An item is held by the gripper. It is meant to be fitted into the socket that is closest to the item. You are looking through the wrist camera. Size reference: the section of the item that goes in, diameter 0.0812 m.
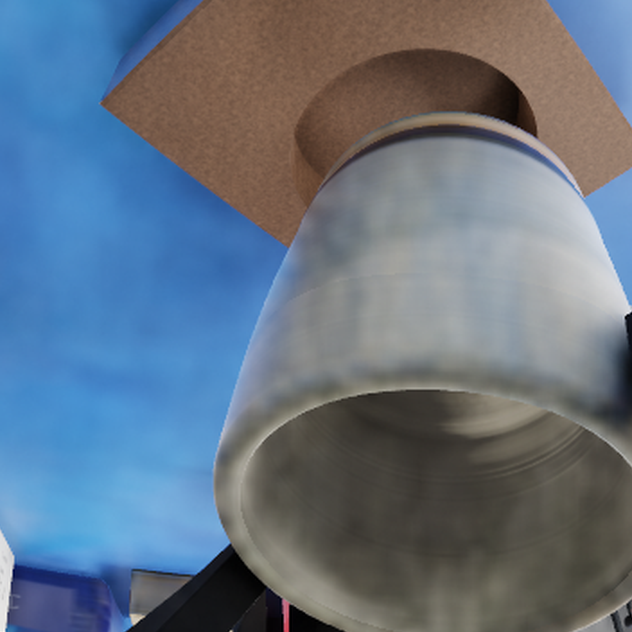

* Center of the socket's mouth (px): (416, 159)
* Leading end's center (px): (449, 247)
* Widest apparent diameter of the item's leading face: 280 px
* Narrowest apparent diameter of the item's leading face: 247 px
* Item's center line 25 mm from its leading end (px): (447, 294)
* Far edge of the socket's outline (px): (435, 244)
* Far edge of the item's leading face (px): (467, 358)
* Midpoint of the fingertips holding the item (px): (461, 437)
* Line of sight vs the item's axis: 28 degrees
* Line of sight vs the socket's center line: 39 degrees
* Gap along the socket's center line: 40.9 mm
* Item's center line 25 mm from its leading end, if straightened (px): (465, 315)
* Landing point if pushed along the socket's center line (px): (428, 159)
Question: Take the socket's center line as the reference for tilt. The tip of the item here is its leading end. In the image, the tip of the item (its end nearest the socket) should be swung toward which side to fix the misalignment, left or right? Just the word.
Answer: left
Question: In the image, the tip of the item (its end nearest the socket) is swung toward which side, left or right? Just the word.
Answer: right
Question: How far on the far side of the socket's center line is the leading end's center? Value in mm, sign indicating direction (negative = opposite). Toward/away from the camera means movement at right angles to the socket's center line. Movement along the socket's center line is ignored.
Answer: 1.0
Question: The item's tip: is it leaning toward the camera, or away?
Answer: away
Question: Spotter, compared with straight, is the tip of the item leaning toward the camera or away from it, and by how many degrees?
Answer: Away from the camera, 19°
